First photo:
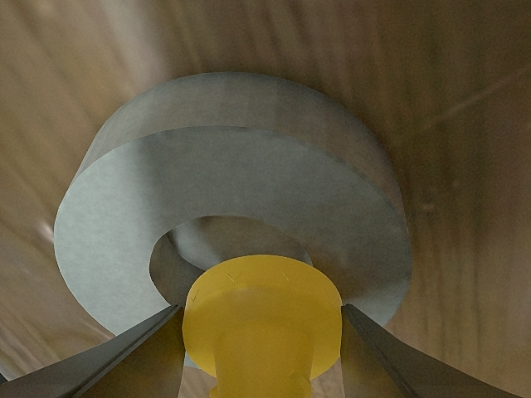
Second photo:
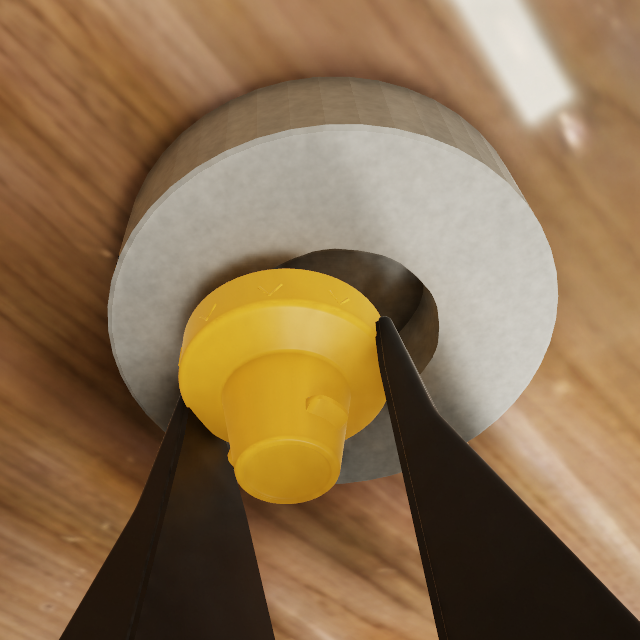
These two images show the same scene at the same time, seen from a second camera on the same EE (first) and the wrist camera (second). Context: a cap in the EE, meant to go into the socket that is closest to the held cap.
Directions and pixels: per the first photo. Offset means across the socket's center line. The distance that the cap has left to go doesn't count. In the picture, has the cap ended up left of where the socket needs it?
No

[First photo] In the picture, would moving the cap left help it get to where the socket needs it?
Yes

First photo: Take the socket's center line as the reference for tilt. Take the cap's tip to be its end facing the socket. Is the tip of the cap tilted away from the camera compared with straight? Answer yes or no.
yes

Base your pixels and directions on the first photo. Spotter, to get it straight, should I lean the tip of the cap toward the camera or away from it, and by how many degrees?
Toward the camera, 3°

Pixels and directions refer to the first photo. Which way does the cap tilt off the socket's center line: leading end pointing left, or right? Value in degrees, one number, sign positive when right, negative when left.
-2

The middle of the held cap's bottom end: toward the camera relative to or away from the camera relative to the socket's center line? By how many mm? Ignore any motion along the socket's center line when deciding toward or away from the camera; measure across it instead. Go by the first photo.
away, 5.3 mm

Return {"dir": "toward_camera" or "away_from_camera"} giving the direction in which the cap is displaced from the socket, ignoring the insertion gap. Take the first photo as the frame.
{"dir": "away_from_camera"}
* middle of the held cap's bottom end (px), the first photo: [264, 310]
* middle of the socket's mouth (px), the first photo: [231, 276]
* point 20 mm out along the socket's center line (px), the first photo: [223, 341]
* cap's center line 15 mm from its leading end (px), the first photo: [262, 359]
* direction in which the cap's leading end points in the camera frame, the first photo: [0.02, -0.61, 0.79]
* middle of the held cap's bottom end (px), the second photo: [285, 350]
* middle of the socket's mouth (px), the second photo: [335, 338]
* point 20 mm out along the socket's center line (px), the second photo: [344, 405]
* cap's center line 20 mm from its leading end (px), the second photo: [286, 425]
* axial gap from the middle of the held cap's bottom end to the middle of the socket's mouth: 5.9 mm
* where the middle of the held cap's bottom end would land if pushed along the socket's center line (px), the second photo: [285, 332]
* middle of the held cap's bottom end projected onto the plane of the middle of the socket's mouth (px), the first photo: [265, 293]
